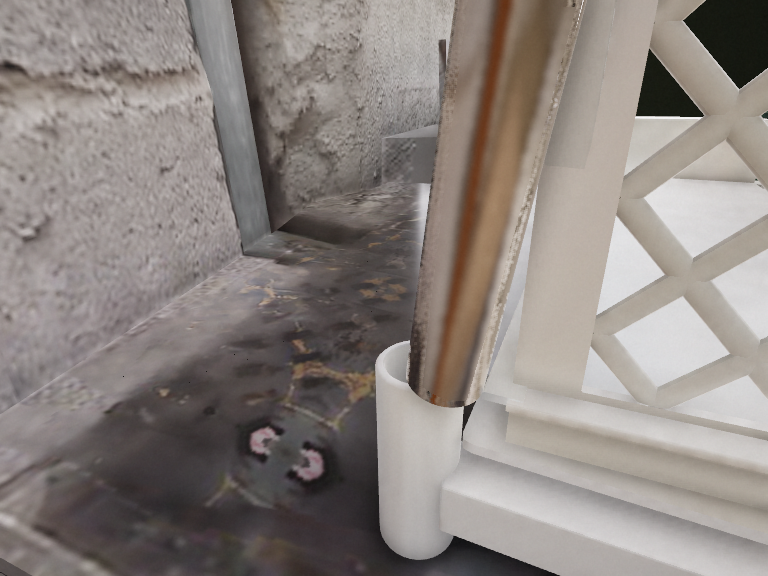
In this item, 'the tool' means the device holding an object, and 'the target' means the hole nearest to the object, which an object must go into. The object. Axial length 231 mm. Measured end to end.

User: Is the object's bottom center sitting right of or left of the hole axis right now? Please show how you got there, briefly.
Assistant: Bottom at (444, 377), hole at (420, 362)
Gap along the axis ≈ 3.2 mm
Pushed straight in, it lands at (444, 390)
Its miss has a component of 24.3 px right
Scale that way ≈ 4.71 px/mm
Offset = 24.3 / 4.71 = 5.2 mm
Answer: right

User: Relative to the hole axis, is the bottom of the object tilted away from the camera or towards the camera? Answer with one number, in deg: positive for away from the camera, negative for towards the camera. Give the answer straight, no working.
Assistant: 8

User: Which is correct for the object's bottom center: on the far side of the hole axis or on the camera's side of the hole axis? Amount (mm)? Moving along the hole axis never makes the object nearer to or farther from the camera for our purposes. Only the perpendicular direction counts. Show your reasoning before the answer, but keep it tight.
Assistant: Bottom at (444, 377), hole at (420, 362)
Gap along the axis ≈ 3.2 mm
Pushed straight in, it lands at (444, 390)
Its miss has a component of 27.4 px towards the camera
Scale that way ≈ 2.75 px/mm
Offset = 27.4 / 2.75 = 10.0 mm
Answer: camera's side, 10.0 mm

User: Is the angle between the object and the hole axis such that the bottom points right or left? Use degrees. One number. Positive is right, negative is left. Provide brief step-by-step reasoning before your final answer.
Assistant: Bottom at (444, 377)
50 mm back along its center line: (496, 116)
If it were straight, that would be at (457, 108)
The difference has a component of 35.4 px right
At about 6.93 px/mm, that's 35.4 / 6.93 = 5.1 mm
Its tail end leans asin(5.1 / 50) = 6° that way, so its bottom points left
Answer: -6
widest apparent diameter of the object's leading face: 79 px
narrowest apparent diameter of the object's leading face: 54 px
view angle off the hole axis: 56°
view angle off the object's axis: 47°
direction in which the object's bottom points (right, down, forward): [-0.07, 0.84, 0.54]
